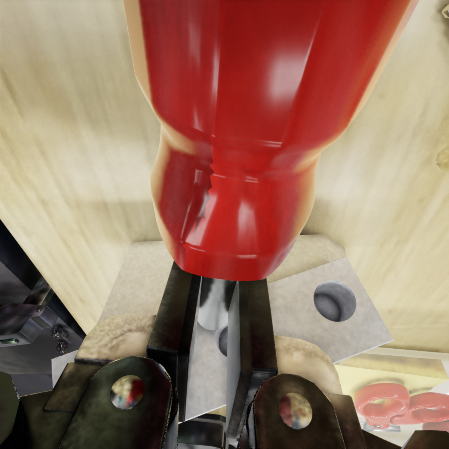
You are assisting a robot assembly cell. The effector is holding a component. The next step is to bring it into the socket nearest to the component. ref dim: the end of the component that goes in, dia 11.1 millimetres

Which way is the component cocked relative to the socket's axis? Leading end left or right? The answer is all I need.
Left

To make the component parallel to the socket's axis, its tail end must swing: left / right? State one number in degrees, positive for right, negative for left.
-8

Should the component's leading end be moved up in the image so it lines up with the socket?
No

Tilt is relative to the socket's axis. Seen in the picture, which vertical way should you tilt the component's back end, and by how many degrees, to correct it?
Down, 9°

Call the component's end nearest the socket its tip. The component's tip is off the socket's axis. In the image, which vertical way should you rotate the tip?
Up

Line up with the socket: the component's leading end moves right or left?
Right
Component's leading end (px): (212, 314)
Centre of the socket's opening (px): (236, 335)
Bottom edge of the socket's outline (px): (236, 359)
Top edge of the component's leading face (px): (212, 298)
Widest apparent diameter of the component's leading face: 33 px
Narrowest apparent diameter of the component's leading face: 32 px
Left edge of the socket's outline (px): (214, 336)
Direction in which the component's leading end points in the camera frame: [-0.09, 0.60, 0.80]

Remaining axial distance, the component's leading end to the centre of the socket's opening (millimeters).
Can't tell exactly when looking along the axis: probably 0 to 11 mm. A side view would settle it.
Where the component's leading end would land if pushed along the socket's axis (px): (213, 315)
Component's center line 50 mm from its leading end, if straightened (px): (190, 260)
